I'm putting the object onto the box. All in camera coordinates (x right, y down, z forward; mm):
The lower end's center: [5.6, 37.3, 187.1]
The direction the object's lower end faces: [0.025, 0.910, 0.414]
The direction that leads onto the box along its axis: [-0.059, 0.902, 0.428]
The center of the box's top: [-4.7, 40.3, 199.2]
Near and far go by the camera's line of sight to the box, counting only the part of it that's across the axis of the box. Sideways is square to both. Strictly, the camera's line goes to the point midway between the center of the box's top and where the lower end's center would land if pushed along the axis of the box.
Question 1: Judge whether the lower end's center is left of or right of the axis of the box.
right
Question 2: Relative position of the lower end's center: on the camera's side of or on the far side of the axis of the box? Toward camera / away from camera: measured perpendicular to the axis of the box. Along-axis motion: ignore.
camera's side
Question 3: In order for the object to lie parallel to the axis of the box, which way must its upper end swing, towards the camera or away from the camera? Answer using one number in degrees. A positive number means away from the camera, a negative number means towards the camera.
-1
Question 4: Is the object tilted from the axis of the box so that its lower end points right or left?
right
